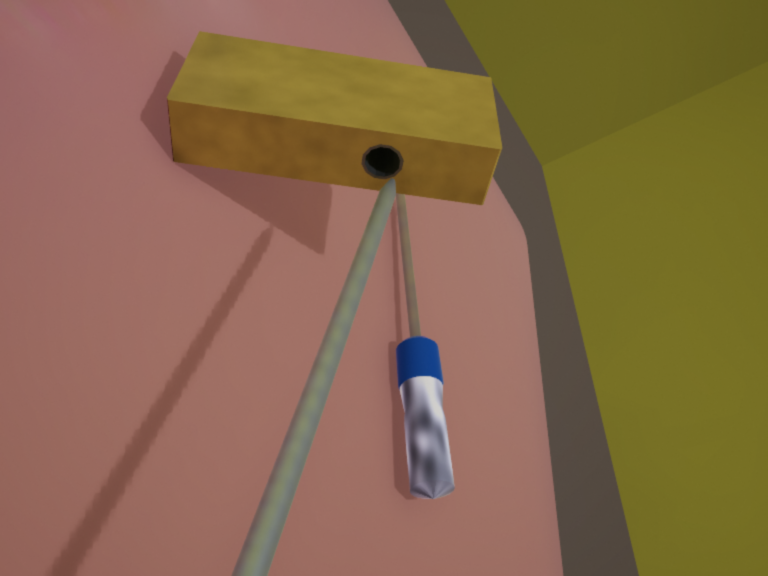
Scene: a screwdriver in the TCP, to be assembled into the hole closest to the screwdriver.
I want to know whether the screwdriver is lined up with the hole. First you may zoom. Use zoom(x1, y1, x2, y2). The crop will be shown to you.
zoom(320, 90, 490, 260)
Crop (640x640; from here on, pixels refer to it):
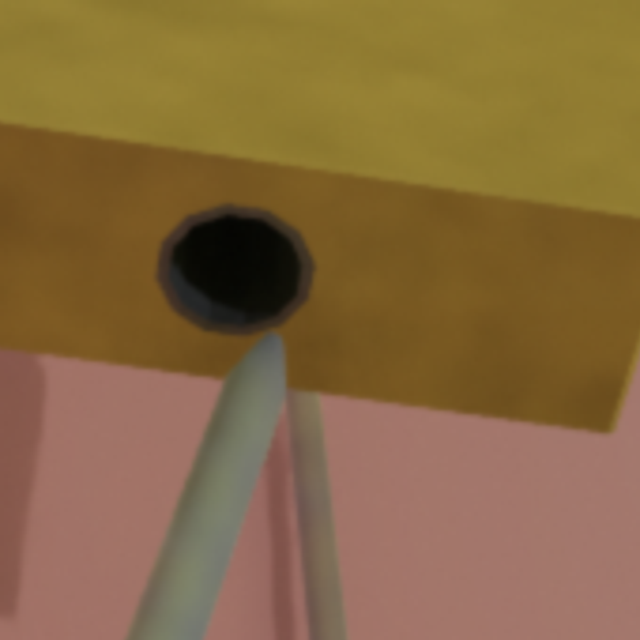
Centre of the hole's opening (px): [235, 271]
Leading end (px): [271, 343]
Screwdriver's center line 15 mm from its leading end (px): [234, 446]
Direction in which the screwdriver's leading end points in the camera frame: [0.17, -0.57, 0.81]
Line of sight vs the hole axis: 36 degrees
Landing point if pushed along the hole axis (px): [273, 308]
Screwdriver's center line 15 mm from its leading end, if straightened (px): [266, 487]
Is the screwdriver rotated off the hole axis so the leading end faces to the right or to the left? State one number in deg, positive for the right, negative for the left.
+8
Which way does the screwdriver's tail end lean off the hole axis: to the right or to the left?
Left
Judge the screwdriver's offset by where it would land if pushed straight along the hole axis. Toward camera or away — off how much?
2.9 mm away from the camera.
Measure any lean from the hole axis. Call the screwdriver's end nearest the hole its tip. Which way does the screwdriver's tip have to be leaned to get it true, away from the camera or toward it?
Toward
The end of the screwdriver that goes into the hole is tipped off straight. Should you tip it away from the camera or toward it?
toward
